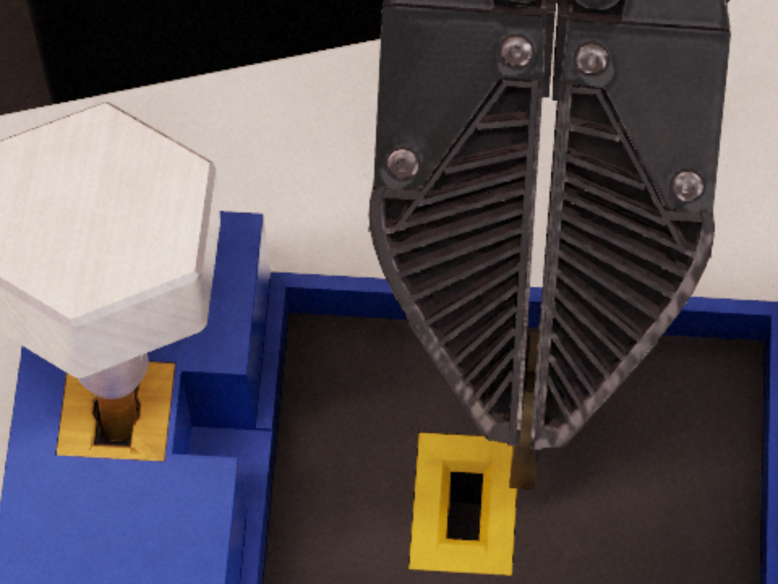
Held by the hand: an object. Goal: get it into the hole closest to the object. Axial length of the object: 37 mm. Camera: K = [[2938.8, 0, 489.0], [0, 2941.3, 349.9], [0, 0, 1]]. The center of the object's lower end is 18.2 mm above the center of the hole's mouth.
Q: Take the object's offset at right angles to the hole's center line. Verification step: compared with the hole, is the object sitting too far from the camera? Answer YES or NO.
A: YES
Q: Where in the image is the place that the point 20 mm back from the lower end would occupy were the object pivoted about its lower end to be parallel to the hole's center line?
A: x=527, y=411
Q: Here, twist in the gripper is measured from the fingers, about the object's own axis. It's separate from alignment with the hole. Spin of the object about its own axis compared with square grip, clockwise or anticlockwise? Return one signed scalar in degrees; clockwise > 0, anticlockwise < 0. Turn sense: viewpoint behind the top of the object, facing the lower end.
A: +1
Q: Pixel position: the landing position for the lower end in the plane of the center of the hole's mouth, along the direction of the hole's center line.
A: x=521, y=499
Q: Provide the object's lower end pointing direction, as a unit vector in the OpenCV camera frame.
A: [-0.03, 0.49, 0.87]
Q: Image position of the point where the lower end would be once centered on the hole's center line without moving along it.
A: x=465, y=462
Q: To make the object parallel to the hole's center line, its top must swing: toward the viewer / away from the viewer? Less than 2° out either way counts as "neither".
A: toward
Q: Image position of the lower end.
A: x=524, y=459
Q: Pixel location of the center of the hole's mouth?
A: x=464, y=502
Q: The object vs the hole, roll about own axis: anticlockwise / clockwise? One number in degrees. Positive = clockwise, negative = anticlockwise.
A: +1
